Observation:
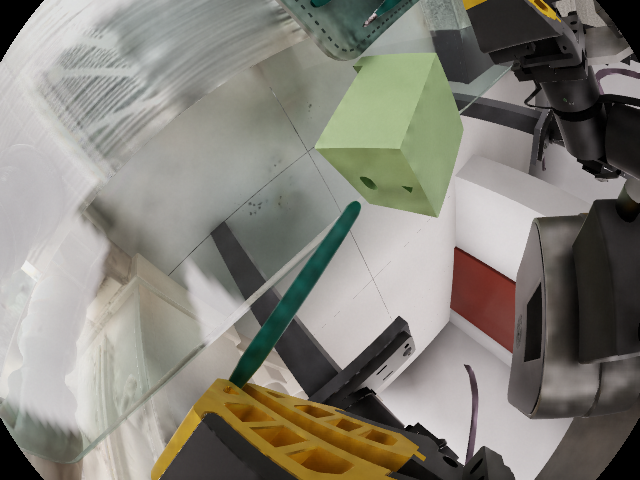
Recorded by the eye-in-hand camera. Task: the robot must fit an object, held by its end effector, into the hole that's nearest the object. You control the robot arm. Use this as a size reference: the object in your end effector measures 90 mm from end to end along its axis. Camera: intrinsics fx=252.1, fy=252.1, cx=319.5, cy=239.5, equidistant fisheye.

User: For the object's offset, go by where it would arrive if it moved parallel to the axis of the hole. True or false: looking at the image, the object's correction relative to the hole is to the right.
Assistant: True
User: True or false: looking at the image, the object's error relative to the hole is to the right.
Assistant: False
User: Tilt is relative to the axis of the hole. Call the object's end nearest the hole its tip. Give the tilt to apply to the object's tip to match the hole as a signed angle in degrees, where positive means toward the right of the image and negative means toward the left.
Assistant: -8°
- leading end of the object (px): [357, 202]
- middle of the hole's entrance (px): [369, 183]
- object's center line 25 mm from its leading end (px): [314, 268]
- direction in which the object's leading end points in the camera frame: [0.55, -0.83, 0.09]
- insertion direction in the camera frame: [0.43, -0.89, 0.11]
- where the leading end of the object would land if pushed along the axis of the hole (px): [366, 184]
